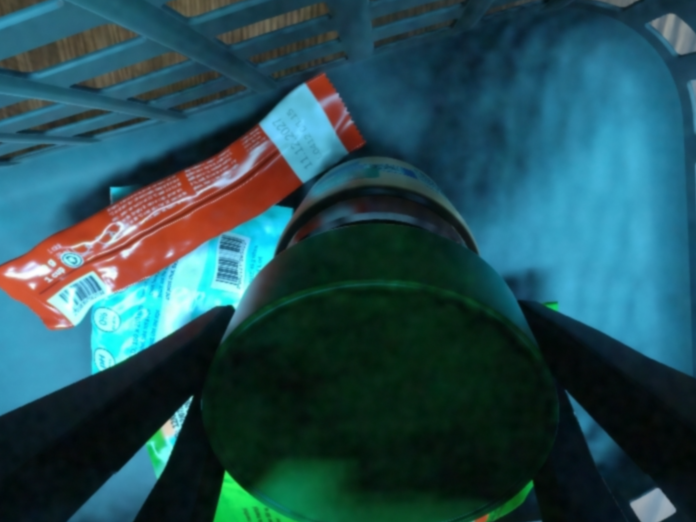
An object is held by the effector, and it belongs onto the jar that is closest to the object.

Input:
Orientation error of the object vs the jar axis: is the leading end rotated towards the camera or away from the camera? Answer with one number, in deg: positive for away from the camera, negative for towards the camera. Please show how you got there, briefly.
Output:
If it were straight, the object would be seen about 33° from end-on
It's seen about 40° from end-on
Its back end leans 40 - 33 = 7° away from the camera, so its leading end points towards the camera
=> -7
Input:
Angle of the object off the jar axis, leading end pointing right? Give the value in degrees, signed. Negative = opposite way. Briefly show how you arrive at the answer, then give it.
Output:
Leading end at [376, 357]
20 mm back along its center line: [376, 428]
If it were straight, that would be at [377, 418]
The difference has a component of 1.4 px left
At about 5.43 px/mm, that's 1.4 / 5.43 = 0.3 mm
Its back end leans asin(0.3 / 20) = 1° that way, so its leading end points right
=> 1
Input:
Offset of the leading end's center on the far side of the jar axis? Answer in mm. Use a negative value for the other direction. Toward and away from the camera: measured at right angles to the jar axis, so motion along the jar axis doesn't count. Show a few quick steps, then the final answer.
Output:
Leading end at [376, 357], jar at [377, 323]
Gap along the axis ≈ 14.6 mm
Pushed straight on, it lands at [376, 325]
Its miss has a component of 2.1 px away from the camera
Scale that way ≈ 3.44 px/mm
Offset = 2.1 / 3.44 = 0.6 mm
=> 0.6
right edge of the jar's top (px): [493, 322]
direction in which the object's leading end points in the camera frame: [0.05, -0.44, 0.90]
